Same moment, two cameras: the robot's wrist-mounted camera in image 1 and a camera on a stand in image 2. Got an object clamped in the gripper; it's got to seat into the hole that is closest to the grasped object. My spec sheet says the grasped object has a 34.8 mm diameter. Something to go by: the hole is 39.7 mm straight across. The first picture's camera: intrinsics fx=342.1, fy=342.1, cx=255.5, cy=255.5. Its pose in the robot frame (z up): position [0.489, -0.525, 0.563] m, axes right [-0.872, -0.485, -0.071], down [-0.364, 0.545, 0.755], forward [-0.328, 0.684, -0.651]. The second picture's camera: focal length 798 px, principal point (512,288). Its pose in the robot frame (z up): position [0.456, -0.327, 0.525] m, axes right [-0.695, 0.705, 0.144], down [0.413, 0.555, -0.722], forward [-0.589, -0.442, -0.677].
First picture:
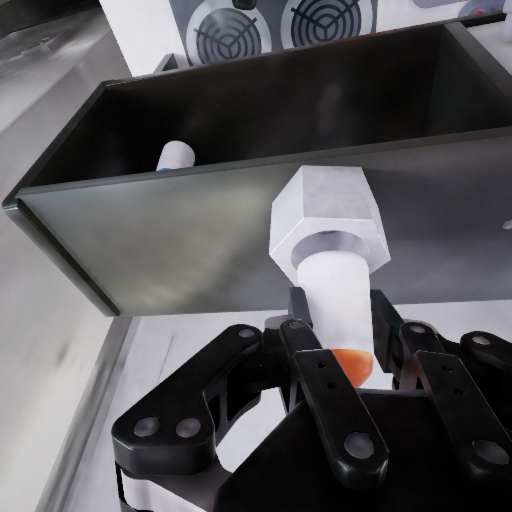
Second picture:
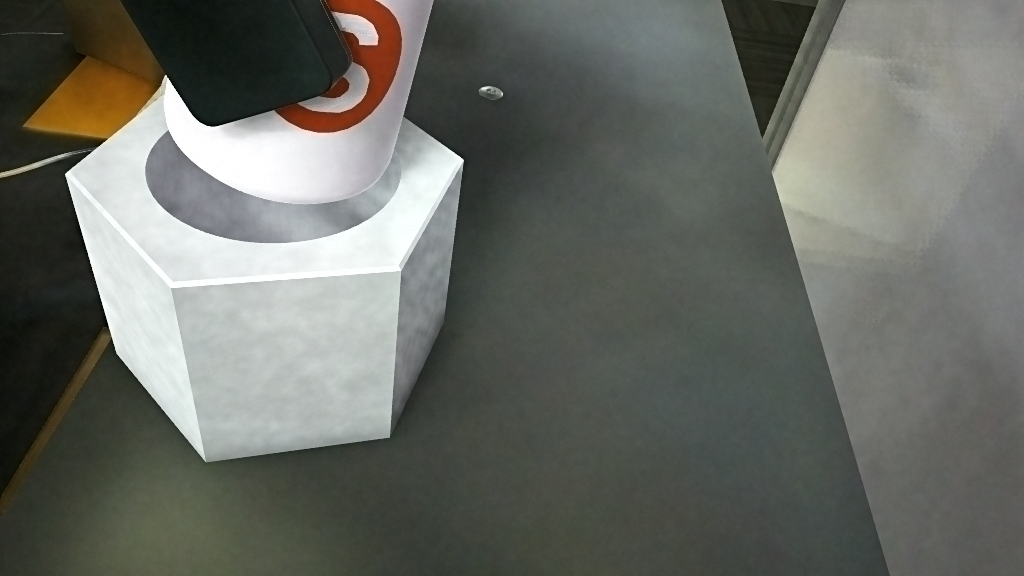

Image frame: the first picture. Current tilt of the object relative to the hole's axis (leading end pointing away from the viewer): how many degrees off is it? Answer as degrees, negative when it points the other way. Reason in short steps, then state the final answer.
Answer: If it were straight, the object would be seen about 51° from end-on
It's seen about 64° from end-on
Its back end leans 64 - 51 = 13° away from the viewer, so its leading end points toward the viewer
So: -13
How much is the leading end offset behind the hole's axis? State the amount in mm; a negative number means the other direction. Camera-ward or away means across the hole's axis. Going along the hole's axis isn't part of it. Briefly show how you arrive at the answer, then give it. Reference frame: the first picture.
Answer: The first picture: leading end at (331,264), hole at (329,257)
The second picture: leading end at (280,138), hole at (278,163)
Let g be the gap along the axis, d the offset away from the first picture's camera, and s the offset to the right in the first picture
s ≈ 0.8 mm
In the first picture it looks 3.6 mm out along the axis: 0.76 g + 0.65 d = 3.6
In the second picture it looks 0.6 mm across the axis (right is positive): 0.96 d + 0.29 s = 0.6
Solving: g = 4.4 mm, d = 0.4 mm
So: +0.4
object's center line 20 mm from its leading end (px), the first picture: (334,301)
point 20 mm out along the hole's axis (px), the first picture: (332,289)
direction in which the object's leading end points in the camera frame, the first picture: [0.03, -0.89, 0.46]
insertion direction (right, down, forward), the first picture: [0.07, -0.76, 0.65]
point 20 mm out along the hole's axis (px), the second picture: (270,50)
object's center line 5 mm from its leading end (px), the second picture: (286,113)
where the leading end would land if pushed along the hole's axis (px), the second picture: (281,161)
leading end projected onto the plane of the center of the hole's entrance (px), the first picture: (330,258)
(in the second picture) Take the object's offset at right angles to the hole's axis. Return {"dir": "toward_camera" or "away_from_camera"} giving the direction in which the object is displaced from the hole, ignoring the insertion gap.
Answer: {"dir": "away_from_camera"}
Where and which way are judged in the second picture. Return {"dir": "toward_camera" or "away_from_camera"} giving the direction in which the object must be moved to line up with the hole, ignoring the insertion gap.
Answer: {"dir": "toward_camera"}
